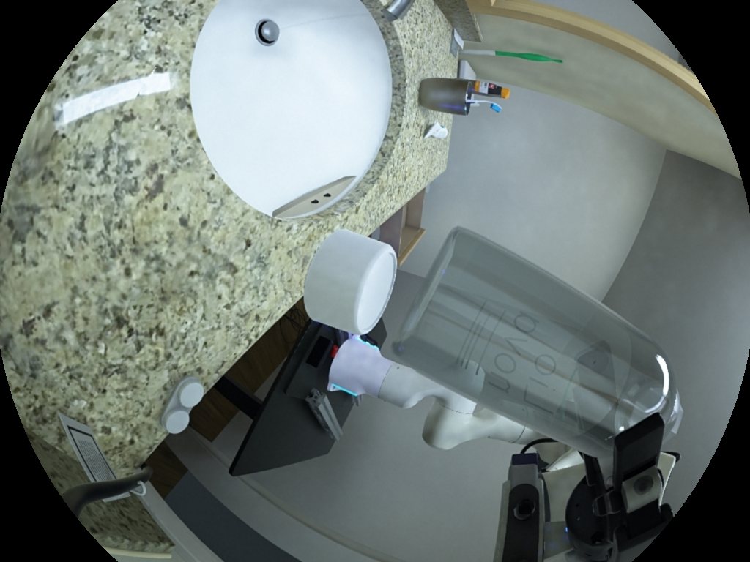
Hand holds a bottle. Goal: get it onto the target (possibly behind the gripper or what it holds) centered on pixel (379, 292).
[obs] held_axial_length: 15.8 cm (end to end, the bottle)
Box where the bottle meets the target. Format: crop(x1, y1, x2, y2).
crop(280, 50, 720, 490)
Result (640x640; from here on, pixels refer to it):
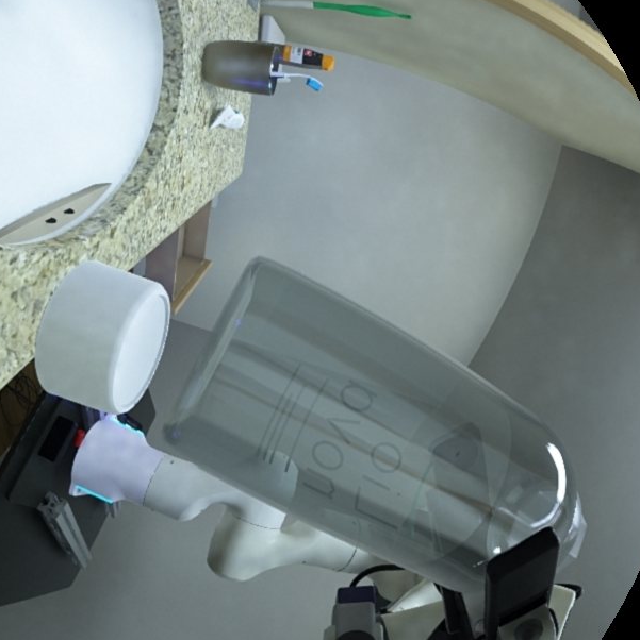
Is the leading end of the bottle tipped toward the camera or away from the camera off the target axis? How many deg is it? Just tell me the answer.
6° toward
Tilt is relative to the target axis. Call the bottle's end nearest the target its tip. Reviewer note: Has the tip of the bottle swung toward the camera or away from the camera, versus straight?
The tip has swung 6° toward the camera.
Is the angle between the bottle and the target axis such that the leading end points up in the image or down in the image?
Up
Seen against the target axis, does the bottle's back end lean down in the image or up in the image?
Down
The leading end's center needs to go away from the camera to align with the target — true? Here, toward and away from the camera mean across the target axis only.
No
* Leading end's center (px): (208, 347)
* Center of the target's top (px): (145, 352)
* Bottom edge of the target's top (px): (123, 415)
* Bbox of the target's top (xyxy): [111, 287, 171, 415]
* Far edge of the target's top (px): (162, 356)
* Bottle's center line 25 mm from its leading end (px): (292, 391)
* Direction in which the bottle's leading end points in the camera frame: [-0.86, -0.46, 0.22]
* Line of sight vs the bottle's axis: 88°
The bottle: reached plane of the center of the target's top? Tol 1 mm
No
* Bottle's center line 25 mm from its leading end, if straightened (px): (299, 377)
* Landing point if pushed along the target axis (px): (163, 332)
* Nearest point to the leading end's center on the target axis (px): (194, 369)
